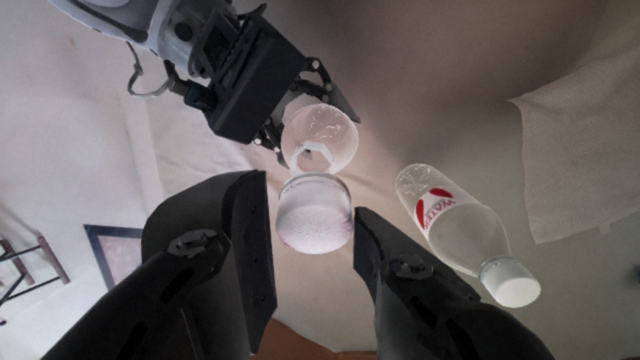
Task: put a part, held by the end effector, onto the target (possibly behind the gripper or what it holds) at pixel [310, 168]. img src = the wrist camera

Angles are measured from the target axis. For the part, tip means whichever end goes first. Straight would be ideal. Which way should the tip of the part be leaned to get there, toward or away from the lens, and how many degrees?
Away from the lens, 14°

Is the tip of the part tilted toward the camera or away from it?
toward

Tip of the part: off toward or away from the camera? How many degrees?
Toward, 14°

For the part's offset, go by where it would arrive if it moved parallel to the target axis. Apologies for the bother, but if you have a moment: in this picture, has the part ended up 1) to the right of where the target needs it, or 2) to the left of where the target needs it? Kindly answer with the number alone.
1

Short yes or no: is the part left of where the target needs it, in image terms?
No

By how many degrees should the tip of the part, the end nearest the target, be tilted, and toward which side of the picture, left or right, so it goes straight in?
9° to the right

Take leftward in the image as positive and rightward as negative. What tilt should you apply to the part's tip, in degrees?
-9°

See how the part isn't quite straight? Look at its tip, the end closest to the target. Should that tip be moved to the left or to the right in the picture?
Right

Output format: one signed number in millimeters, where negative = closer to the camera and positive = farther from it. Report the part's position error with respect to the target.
2.4

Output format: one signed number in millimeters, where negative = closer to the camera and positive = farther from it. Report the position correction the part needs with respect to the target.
-2.4

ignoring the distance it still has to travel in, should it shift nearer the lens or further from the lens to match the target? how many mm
nearer the lens, 2.4 mm
